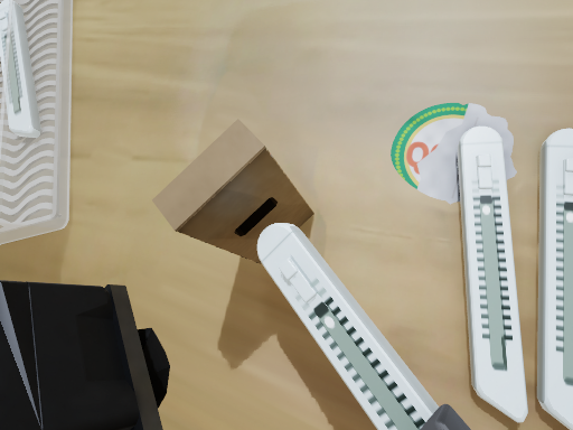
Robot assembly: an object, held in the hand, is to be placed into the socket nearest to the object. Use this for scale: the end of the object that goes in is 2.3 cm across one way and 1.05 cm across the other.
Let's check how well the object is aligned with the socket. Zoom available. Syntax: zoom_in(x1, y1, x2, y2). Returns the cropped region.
zoom_in(170, 170, 390, 390)
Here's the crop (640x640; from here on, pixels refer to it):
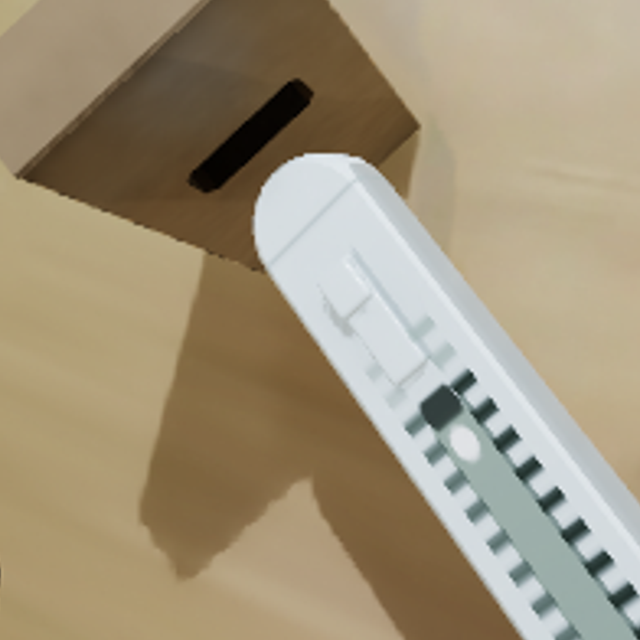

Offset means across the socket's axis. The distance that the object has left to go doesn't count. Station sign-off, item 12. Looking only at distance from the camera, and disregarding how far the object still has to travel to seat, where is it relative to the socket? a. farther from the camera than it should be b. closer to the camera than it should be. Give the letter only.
b

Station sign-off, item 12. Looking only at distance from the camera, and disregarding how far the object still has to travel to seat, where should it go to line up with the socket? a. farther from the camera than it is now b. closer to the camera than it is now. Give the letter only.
a

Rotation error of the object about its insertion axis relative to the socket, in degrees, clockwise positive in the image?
-17.6

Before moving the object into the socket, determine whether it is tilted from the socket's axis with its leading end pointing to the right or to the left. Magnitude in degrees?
4.7° right

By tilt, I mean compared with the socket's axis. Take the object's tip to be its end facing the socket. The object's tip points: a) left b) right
b

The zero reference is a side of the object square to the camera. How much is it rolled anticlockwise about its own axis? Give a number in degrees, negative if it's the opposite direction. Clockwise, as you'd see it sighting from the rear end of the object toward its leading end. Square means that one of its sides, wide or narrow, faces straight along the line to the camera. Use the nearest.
24.3
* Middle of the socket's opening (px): (252, 137)
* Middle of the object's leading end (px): (287, 171)
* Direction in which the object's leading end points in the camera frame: [-0.57, -0.73, 0.37]
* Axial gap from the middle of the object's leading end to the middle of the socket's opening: 11 mm
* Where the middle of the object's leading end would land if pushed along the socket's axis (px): (247, 126)
